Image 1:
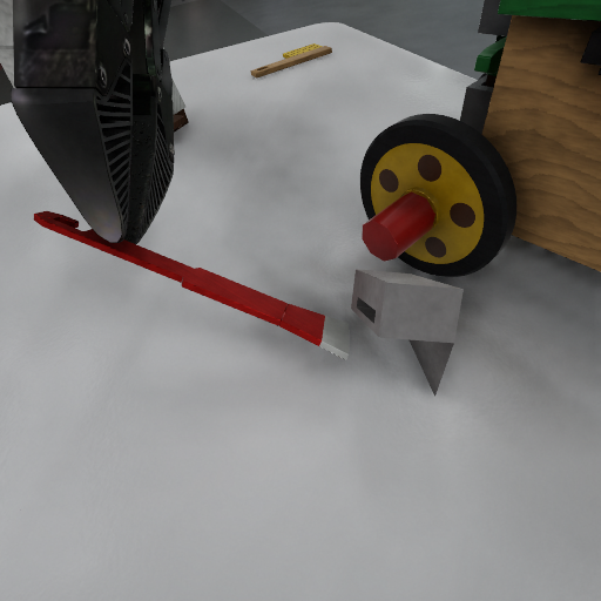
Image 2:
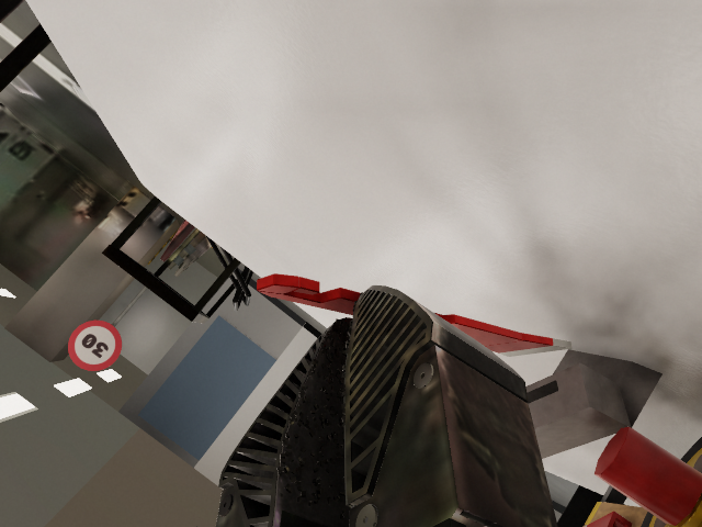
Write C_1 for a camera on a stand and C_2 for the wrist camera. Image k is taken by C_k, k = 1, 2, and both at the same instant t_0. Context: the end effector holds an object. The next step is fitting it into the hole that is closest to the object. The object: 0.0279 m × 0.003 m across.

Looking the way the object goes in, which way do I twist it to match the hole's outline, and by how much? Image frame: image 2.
Counterclockwise, 15°

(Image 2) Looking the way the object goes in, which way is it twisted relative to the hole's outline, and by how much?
Clockwise, 15°

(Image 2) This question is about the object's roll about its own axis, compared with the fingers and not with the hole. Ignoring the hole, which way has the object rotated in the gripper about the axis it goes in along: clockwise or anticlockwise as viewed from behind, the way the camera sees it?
clockwise

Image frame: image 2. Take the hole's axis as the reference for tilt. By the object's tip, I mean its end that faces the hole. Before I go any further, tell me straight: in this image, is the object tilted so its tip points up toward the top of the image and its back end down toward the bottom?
Yes

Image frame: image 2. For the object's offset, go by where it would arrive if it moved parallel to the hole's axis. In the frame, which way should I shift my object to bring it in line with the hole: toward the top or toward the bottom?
bottom

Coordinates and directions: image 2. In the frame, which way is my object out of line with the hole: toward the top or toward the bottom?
top

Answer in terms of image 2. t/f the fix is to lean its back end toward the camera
false

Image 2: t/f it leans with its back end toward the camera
true

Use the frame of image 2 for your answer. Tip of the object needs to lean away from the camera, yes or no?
No
